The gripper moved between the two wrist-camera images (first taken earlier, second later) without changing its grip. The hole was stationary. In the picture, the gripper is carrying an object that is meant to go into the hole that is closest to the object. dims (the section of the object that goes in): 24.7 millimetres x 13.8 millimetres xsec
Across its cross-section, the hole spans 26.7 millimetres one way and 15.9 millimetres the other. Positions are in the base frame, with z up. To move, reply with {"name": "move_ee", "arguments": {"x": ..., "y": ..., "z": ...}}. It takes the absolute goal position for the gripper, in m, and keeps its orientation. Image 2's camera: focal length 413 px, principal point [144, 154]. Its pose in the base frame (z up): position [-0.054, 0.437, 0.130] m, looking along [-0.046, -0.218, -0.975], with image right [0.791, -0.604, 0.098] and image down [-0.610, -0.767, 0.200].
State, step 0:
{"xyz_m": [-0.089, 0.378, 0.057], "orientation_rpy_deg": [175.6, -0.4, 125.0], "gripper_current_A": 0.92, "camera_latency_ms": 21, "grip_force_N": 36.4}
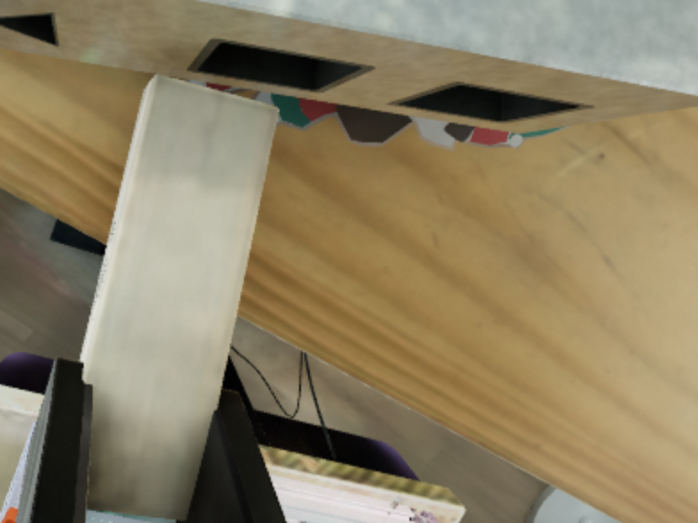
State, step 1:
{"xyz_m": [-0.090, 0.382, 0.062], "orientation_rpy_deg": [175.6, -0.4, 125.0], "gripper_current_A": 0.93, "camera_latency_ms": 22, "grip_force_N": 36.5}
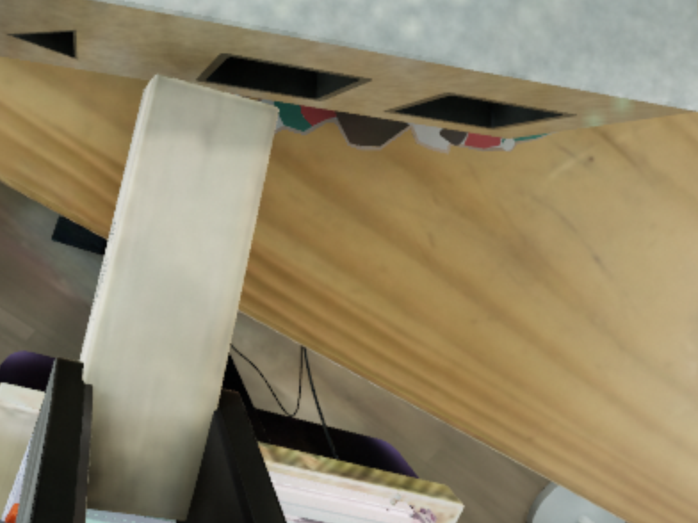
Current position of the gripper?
[-0.090, 0.382, 0.062]
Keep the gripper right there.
{"name": "move_ee", "arguments": {"x": -0.090, "y": 0.382, "z": 0.062}}
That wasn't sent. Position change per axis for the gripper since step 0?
[-0.001, 0.004, 0.005]
